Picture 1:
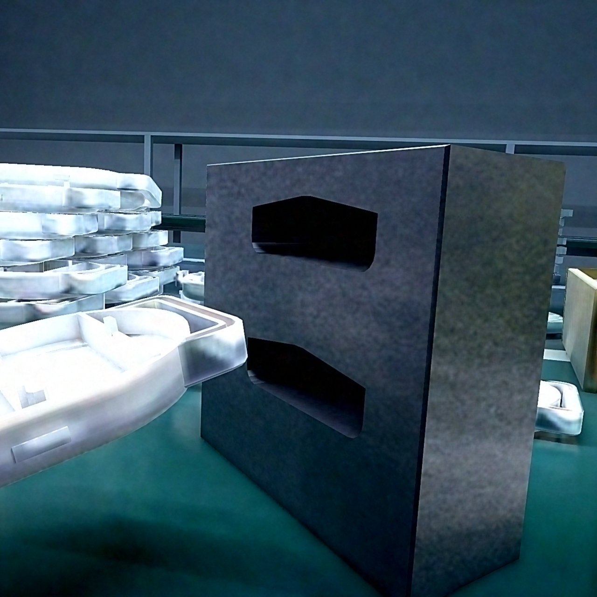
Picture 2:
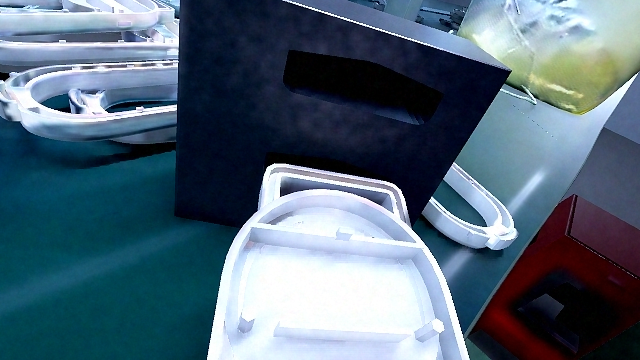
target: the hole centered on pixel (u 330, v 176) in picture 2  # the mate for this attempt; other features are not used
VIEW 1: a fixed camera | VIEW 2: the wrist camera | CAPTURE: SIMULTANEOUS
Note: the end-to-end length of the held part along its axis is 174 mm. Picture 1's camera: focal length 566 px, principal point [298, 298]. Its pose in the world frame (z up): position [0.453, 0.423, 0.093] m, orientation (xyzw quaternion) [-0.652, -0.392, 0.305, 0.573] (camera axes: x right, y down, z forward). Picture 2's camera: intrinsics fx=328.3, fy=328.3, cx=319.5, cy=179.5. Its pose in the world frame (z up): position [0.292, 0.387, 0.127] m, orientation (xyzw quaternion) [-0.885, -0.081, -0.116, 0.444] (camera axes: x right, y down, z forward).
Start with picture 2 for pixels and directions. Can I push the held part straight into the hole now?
Not yet. Tilt the held part's rear end 12.4° to the near side, pivoting on its leading end. Shift the held part 17.8 mm to the far side. Then push it straight in.
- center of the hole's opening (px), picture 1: [296, 377]
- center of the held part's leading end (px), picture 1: [205, 323]
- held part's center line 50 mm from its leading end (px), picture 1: [7, 387]
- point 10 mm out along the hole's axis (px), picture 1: [267, 381]
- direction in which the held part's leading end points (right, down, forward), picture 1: [0.78, -0.26, 0.57]
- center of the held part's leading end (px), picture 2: [331, 182]
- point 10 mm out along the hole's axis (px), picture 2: [331, 190]
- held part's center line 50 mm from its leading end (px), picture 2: [342, 334]
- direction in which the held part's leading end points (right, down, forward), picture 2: [-0.03, -0.76, 0.65]
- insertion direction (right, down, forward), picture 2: [-0.02, -0.61, 0.79]
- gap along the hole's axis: 27.0 mm
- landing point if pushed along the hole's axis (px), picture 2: [328, 142]
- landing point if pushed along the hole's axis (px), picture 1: [288, 317]
